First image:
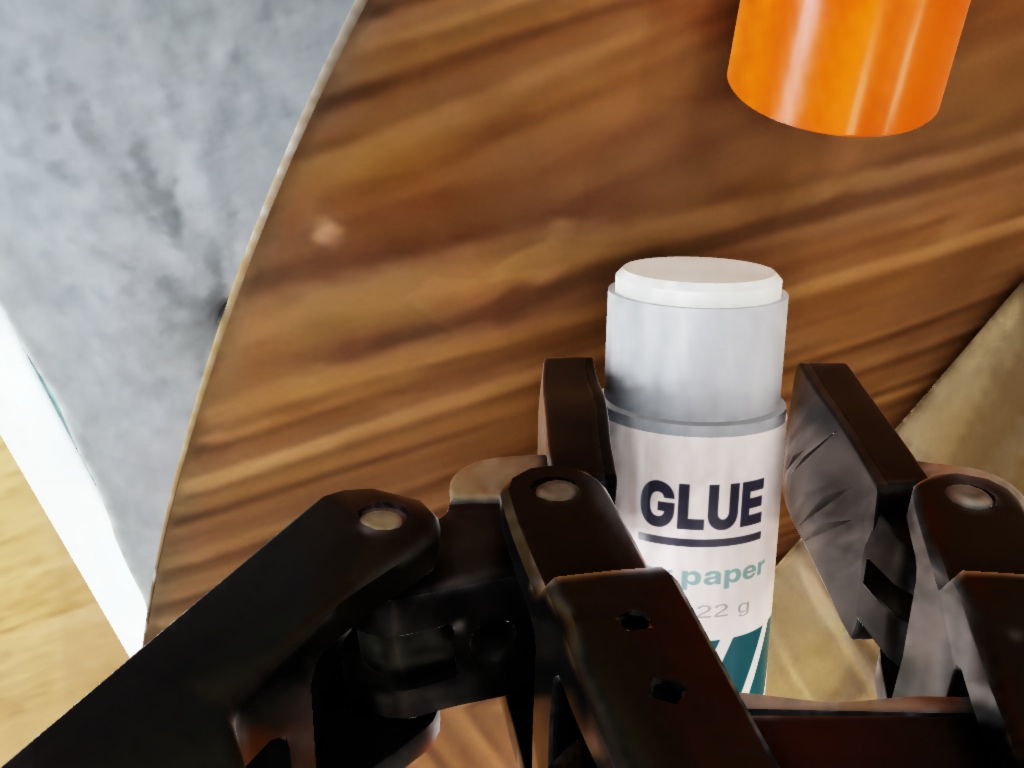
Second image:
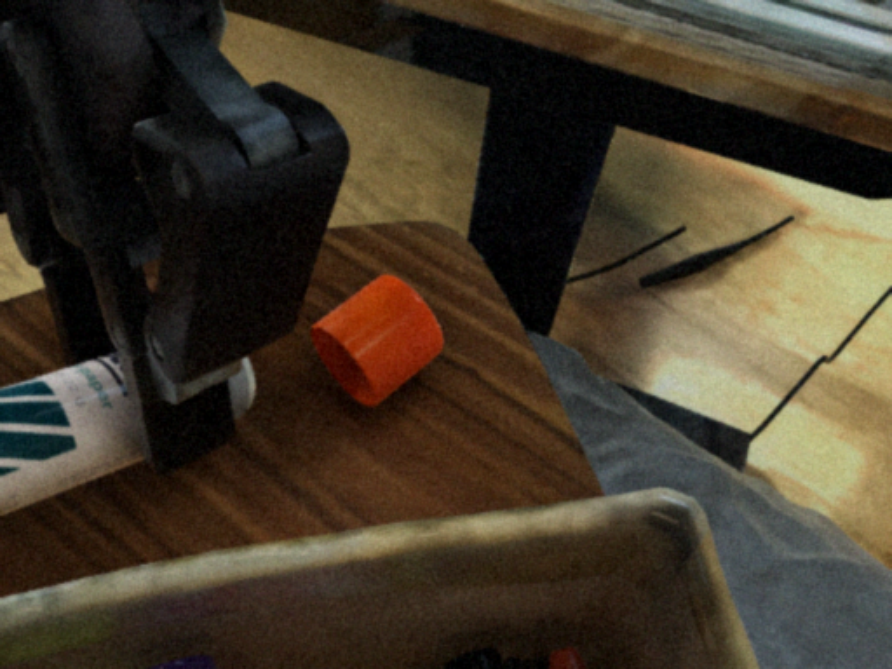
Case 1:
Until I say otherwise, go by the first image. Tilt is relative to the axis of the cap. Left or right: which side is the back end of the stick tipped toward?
Right
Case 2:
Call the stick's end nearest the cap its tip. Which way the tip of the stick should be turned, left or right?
It should be turned to the right.
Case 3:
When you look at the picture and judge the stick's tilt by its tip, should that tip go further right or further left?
The tip should go further right.
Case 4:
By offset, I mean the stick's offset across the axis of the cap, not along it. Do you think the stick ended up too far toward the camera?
Yes
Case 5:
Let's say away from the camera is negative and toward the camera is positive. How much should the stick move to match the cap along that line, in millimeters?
-12 mm
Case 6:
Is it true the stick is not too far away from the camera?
Yes
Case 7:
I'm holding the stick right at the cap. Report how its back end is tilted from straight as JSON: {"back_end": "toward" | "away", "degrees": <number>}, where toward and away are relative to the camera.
{"back_end": "toward", "degrees": 22}
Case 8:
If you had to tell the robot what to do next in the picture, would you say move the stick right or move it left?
I'd say move it right.
